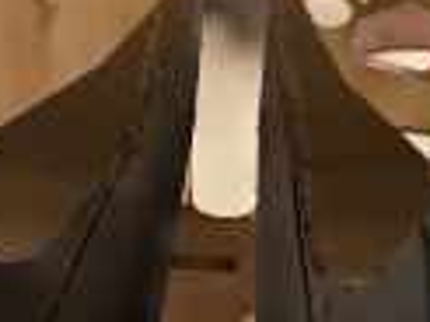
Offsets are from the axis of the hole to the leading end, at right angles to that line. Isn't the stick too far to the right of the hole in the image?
Yes

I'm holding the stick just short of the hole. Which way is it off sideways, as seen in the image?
Right.

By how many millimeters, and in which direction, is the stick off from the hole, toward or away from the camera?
2.1 mm away from the camera

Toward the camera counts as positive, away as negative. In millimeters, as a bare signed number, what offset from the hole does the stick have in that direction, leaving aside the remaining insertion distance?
-2.1

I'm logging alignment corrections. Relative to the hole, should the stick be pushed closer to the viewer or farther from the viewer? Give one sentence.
It should be pushed closer to the viewer.
